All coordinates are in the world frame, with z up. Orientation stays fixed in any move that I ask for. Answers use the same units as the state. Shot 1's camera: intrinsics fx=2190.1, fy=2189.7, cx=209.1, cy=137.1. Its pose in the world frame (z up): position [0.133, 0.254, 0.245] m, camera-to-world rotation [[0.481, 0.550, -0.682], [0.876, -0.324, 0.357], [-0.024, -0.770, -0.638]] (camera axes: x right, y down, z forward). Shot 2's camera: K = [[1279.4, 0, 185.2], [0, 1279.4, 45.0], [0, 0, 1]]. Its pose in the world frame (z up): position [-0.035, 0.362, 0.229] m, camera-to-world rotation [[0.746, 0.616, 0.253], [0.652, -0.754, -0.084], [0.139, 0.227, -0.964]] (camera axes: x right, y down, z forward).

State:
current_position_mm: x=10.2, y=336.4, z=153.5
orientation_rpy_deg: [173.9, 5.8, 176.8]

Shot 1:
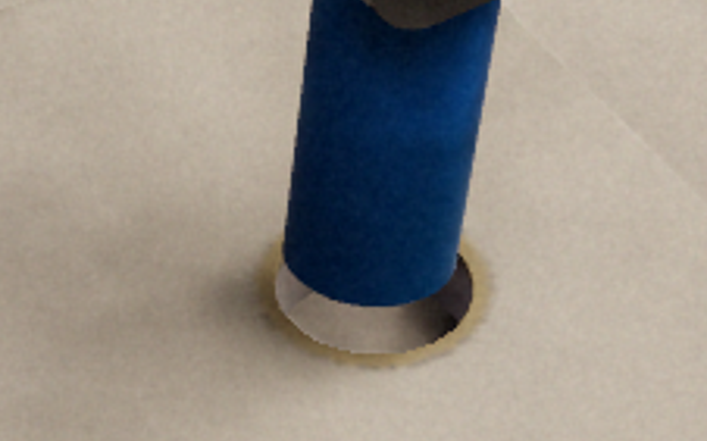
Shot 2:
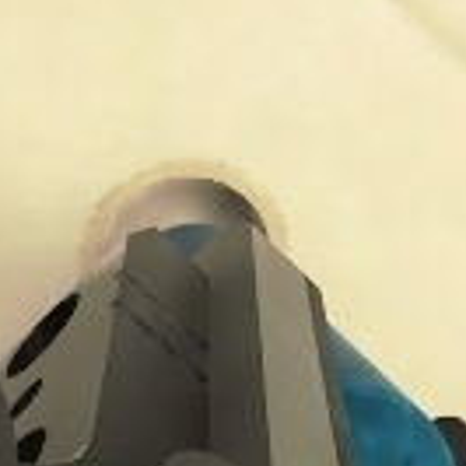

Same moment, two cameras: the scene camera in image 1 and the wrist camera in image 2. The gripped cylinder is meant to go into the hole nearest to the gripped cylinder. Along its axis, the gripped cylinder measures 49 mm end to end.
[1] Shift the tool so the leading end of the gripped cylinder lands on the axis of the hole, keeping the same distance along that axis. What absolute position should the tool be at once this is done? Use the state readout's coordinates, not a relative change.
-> x=8.6, y=338.1, z=153.5

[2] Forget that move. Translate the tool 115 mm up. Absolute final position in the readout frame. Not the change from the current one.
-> x=10.2, y=336.4, z=268.5
